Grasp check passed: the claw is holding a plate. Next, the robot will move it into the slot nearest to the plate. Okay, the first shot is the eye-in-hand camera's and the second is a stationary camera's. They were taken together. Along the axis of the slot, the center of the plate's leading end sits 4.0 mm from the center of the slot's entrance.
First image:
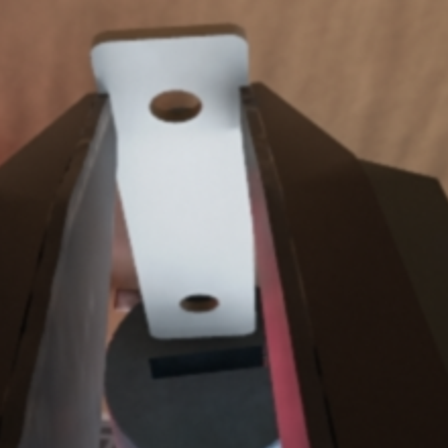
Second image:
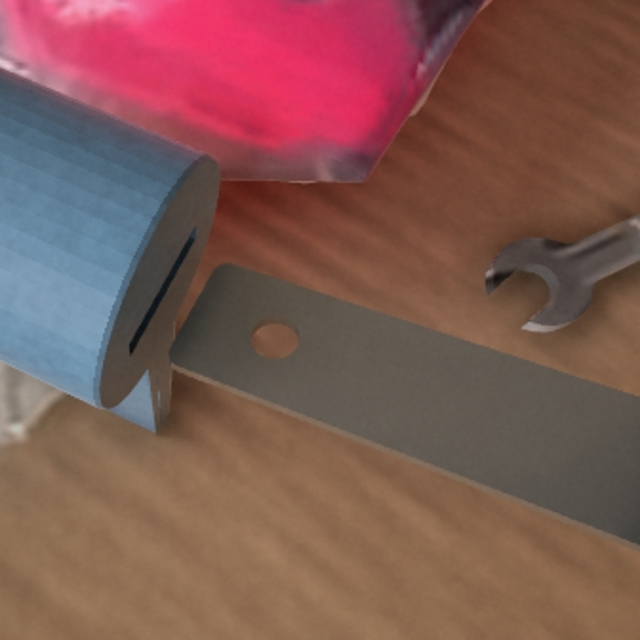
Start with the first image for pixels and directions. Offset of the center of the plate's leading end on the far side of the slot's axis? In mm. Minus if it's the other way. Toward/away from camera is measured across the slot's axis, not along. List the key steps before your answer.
The first image: leading end at (203, 331), slot at (207, 362)
The second image: leading end at (192, 311), slot at (163, 289)
Let g be the gap along the axis, d the offset away from the first image's camera, and s the offset to the right in the first image
s ≈ -0.1 mm
In the first image it looks 4.4 mm out along the axis: 0.55 g + 0.84 d = 4.4
In the second image it looks 4.4 mm out along the axis: 0.98 g + 0.19 d - 0.08 s = 4.4
Solving: g = 4.0 mm, d = 2.6 mm
Answer: 2.6

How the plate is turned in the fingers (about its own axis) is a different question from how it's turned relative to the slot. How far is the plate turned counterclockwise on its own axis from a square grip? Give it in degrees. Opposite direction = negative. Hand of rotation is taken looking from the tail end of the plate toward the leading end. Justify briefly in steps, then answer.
Across its leading end, its midline runs from (151, 334) to (254, 329)
Square in the fingers, that would run from (151, 335) to (254, 328)
So it's rolled about 1° clockwise
Answer: -1

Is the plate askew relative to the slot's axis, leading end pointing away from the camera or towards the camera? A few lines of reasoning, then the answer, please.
If it were straight, the plate would be seen about 35° from end-on
It's seen about 25° from end-on
Its tail end leans 35 - 25 = 10° towards the camera, so its leading end points away from the camera
Answer: away

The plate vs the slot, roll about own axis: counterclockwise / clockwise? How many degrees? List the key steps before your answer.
Across its leading end, its midline runs from (151, 334) to (254, 329)
Matched to the slot, that would run from (152, 337) to (253, 325)
So it's rolled about 4° clockwise
Answer: 4 deg clockwise
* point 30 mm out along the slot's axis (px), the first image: (192, 231)
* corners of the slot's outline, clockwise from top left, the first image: (148, 358), (263, 345), (266, 366), (149, 379)
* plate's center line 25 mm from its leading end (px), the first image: (193, 249)
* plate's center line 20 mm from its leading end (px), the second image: (347, 366)
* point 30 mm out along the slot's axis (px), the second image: (395, 394)
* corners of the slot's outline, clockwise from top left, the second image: (196, 223), (195, 239), (130, 356), (128, 345)
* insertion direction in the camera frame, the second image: [-0.90, -0.42, 0.12]
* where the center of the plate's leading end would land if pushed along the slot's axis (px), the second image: (164, 298)
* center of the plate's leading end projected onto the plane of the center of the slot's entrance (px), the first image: (204, 347)
